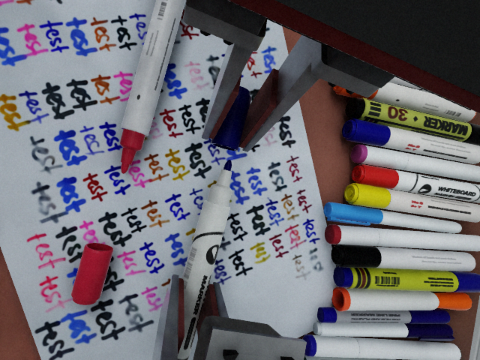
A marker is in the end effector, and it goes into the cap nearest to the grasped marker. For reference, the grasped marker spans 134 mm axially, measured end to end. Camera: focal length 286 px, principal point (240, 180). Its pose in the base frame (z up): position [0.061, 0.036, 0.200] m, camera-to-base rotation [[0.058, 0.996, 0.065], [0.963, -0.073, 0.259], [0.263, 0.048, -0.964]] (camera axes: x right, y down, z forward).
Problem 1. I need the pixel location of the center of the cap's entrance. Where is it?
(224, 147)

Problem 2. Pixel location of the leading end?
(230, 159)

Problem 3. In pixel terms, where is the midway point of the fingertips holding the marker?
(190, 297)

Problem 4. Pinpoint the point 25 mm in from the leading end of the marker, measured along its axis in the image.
(218, 200)

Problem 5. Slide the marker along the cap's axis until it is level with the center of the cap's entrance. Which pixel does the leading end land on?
(232, 149)

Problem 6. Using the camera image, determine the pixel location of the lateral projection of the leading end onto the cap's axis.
(221, 156)

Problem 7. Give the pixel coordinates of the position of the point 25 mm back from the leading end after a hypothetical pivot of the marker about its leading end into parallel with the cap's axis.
(218, 200)

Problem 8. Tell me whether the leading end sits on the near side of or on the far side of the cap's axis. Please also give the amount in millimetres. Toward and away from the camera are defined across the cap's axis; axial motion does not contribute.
Unclear from this view: somewhere between 2.0 mm to the near side and 19.0 mm to the far side. A closer look or another angle would help.

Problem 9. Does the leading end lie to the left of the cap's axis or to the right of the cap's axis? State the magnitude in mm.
5.1 mm right

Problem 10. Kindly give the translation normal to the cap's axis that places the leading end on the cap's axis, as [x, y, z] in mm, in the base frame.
[-1.8, -5.1, 0.7]

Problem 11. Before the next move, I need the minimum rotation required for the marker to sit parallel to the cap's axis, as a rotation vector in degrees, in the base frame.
[1, 2, 1]

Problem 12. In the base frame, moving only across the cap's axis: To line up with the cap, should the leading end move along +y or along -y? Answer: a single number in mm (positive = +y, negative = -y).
-5.1

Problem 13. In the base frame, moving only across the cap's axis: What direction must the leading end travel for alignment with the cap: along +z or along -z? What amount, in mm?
Unclear from this view: somewhere between 5.0 mm -z and 6.0 mm +z. A closer look or another angle would help.
